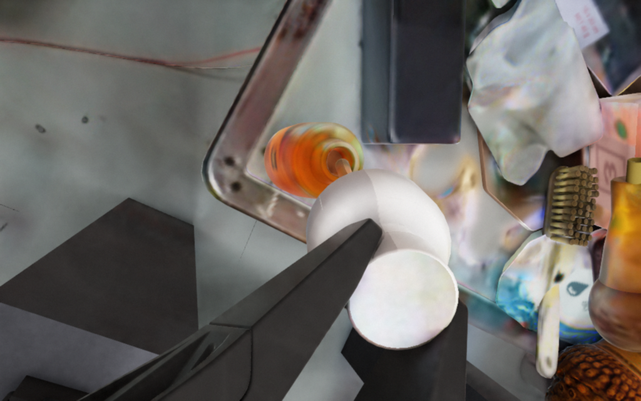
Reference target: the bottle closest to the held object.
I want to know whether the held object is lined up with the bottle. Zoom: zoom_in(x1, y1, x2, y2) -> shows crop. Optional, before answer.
zoom_in(290, 120, 390, 220)
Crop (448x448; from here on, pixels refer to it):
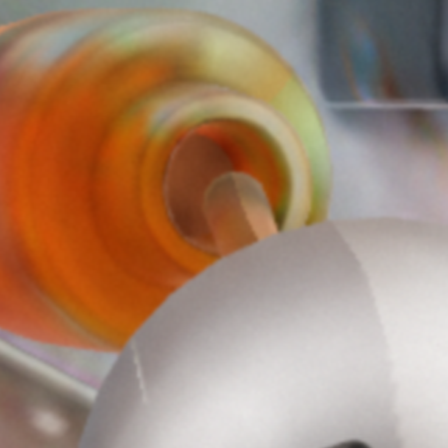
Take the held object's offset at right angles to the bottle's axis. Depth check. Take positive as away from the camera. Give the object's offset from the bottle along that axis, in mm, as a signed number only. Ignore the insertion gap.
-1.7
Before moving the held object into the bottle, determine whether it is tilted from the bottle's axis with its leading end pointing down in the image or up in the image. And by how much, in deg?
10° up
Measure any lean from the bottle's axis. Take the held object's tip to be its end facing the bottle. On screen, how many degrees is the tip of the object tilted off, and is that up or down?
10°, up
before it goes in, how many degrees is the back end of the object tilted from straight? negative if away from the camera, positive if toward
+13°
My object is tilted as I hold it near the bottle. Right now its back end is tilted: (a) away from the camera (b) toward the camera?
b
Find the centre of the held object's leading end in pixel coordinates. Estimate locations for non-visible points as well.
(234, 202)
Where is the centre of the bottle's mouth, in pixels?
(228, 187)
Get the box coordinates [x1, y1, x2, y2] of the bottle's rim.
[166, 119, 289, 254]
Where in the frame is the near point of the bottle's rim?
(164, 183)
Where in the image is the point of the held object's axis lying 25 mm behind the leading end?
(258, 253)
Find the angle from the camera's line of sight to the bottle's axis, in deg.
19
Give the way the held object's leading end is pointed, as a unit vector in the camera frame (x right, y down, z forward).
[-0.05, -0.27, 0.96]
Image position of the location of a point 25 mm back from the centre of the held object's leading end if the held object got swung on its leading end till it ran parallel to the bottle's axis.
(320, 208)
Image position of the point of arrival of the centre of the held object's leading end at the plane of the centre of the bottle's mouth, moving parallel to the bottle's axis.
(213, 200)
